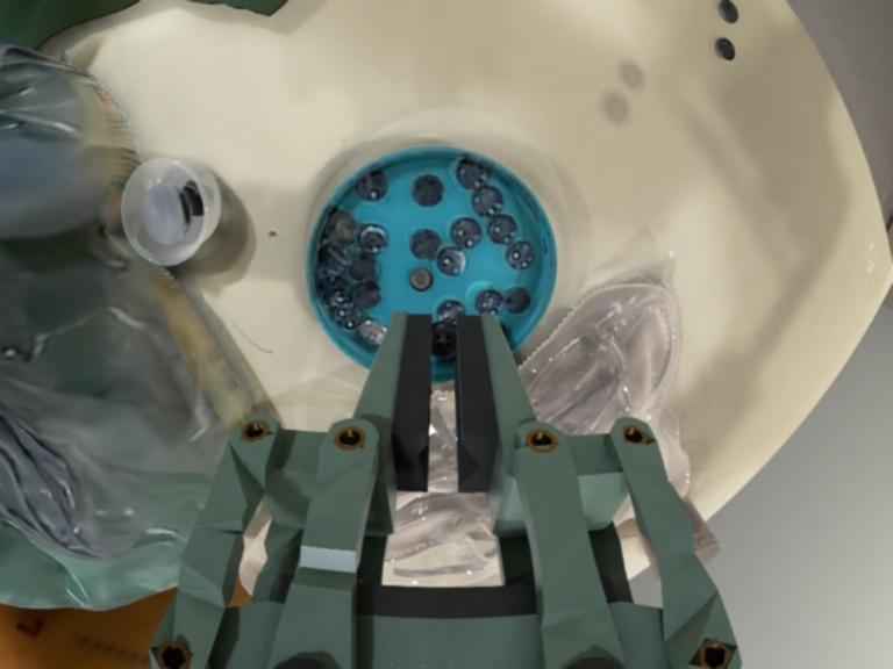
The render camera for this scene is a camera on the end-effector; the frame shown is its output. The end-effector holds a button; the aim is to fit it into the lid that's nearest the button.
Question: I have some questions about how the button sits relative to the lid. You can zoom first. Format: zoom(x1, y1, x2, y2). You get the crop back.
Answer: zoom(210, 40, 680, 510)
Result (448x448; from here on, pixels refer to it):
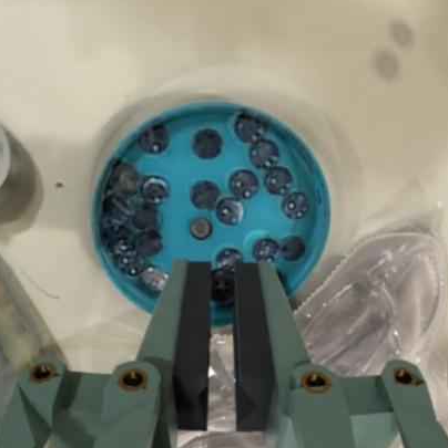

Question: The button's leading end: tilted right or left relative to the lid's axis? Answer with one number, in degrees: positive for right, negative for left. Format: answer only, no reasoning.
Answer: 6

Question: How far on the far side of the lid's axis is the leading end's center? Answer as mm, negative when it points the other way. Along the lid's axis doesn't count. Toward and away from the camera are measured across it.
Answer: 6.6

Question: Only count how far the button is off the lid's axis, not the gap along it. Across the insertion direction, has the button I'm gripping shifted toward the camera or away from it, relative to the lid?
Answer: It has shifted away from the camera.
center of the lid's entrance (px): (213,227)
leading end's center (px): (222,282)
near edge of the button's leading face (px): (218,266)
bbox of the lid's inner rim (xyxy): [94, 107, 327, 325]
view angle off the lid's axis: 21 degrees
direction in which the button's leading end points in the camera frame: [0.00, -0.56, 0.83]
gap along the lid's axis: 35.4 mm
